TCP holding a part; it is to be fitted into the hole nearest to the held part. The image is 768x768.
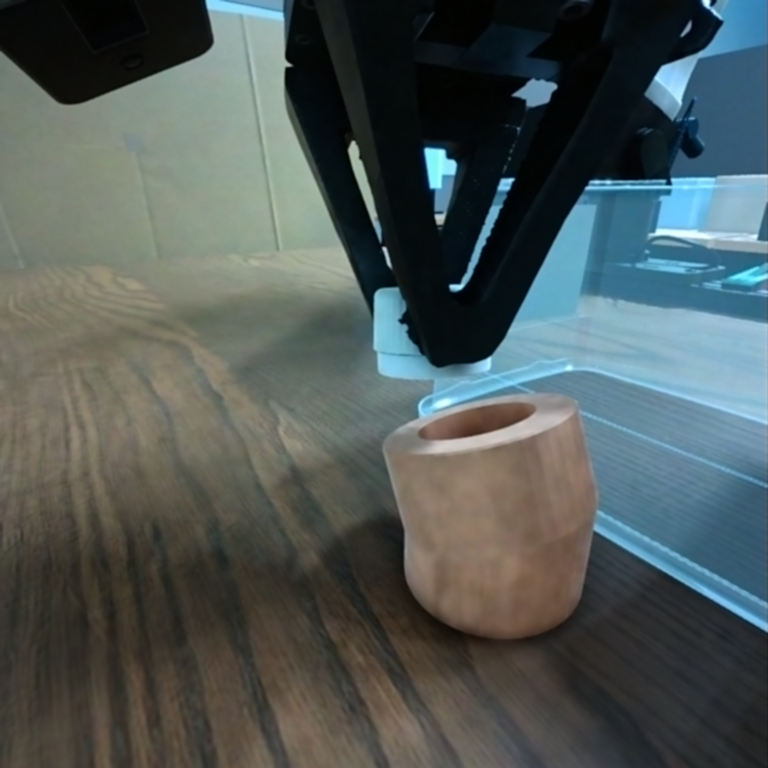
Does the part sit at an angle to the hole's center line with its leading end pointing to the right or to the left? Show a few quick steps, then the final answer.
Leading end at (433, 370)
10 mm back along its center line: (433, 331)
If it were straight, that would be at (424, 332)
The difference has a component of 8.7 px to the right
At about 3.9 px/mm, that's 8.7 / 3.9 = 2.2 mm
Its rear end leans asin(2.2 / 10) = 13° that way, so its leading end points to the left
=> Left
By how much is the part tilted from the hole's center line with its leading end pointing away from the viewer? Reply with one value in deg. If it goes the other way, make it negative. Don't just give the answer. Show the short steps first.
If it were straight, the part would be seen about 84° from end-on
It's seen about 81° from end-on
Its rear end leans 84 - 81 = 3° toward the viewer, so its leading end points away from the viewer
=> 3
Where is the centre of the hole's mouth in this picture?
(475, 420)
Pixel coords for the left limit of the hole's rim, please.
(417, 433)
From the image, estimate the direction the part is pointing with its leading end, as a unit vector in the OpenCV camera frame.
[0.04, 0.98, 0.18]
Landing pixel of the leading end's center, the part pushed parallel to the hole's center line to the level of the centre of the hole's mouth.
(448, 426)
